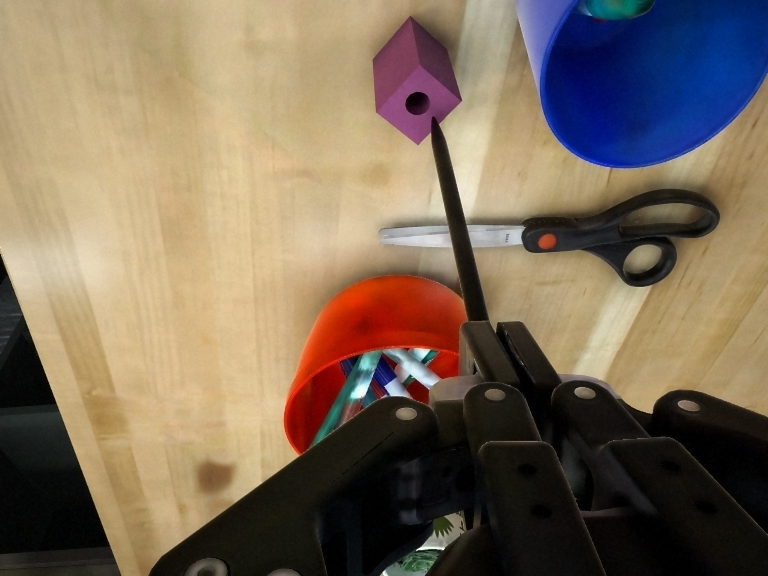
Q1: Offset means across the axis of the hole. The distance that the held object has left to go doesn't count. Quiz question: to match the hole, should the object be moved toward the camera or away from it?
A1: Toward it

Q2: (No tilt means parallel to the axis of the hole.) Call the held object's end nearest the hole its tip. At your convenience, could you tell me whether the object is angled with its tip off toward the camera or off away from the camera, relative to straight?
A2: Toward

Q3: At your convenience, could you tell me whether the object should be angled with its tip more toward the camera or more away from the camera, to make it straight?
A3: Away

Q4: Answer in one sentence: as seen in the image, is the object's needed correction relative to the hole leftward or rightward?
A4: Its needed correction is leftward.

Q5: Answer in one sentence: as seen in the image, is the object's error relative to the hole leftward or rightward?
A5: Its error is rightward.
